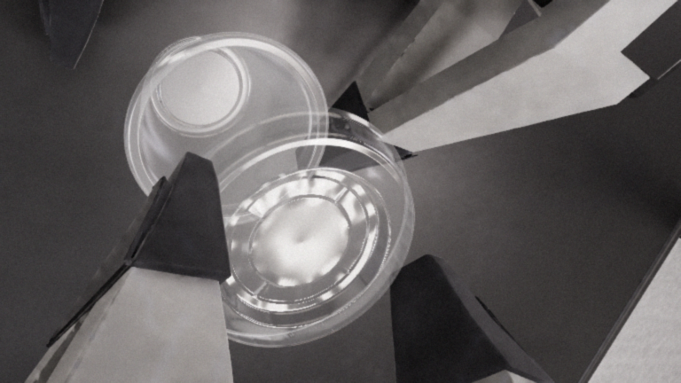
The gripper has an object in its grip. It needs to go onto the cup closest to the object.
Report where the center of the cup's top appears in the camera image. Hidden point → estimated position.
(234, 137)
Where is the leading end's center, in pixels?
(293, 229)
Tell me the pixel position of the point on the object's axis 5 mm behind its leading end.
(302, 243)
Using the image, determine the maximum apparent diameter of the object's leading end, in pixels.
264 px
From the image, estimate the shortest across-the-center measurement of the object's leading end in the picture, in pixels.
210 px
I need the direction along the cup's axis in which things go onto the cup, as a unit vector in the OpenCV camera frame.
[-0.39, -0.44, 0.81]
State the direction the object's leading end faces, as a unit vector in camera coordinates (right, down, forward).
[-0.38, -0.44, 0.81]
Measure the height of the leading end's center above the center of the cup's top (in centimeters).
2.68 cm
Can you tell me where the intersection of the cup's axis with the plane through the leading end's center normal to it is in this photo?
(272, 194)
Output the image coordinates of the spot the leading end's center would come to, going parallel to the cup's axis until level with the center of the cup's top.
(253, 169)
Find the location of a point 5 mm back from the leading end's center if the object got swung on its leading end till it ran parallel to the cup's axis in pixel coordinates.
(302, 243)
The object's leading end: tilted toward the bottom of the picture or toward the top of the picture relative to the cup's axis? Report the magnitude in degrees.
0°
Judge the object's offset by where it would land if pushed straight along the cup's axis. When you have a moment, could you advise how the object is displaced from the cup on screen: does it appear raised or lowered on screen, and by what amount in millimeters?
Lowered, 8.2 mm
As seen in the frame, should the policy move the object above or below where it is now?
Above
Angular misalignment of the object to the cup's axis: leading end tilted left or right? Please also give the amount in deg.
right, 1°
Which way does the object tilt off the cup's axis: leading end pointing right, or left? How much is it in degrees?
right, 1°
